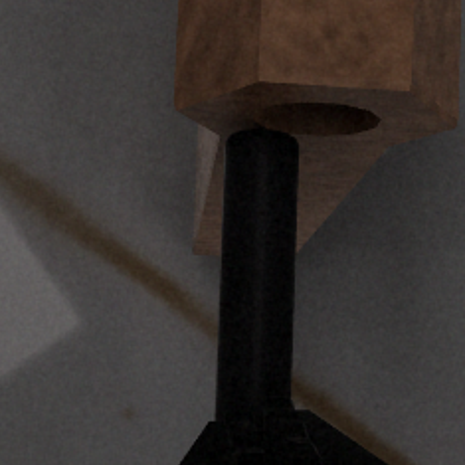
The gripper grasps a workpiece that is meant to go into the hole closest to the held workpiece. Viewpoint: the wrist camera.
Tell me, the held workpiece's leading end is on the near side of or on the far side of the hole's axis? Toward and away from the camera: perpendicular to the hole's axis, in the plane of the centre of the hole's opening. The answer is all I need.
Far side

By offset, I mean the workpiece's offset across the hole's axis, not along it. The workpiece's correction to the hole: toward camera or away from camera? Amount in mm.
Toward camera, 3.0 mm.

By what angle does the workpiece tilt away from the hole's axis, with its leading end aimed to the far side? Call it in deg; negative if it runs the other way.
-1

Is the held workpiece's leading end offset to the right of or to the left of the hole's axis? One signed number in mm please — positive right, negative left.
-4.1

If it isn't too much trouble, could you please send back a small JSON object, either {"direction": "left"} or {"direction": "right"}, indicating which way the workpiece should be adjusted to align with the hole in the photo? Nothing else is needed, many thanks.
{"direction": "right"}
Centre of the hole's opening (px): (316, 119)
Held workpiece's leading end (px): (262, 135)
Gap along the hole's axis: 0.6 mm
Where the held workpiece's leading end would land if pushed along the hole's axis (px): (262, 127)
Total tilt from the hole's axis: 1 deg
